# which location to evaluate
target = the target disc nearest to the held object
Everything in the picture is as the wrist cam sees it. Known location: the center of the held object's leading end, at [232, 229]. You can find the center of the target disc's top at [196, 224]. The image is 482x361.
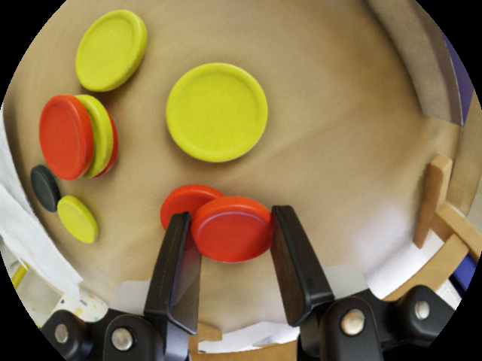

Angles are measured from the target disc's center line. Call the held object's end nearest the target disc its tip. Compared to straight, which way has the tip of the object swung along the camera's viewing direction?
Toward the camera
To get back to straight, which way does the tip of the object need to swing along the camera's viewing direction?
Away from the camera
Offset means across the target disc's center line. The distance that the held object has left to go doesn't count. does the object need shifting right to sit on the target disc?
no
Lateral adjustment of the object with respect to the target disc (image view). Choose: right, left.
Left
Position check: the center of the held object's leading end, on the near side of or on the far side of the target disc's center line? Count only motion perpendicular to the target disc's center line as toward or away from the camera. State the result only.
Near side
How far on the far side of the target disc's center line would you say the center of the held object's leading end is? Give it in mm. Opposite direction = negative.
-2.3
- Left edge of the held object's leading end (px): [191, 225]
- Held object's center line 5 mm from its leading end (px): [233, 238]
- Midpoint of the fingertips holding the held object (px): [232, 227]
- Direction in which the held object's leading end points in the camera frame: [-0.07, -0.49, 0.87]
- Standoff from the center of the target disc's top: 3.1 mm
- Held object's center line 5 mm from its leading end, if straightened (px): [233, 238]
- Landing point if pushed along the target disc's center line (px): [232, 223]
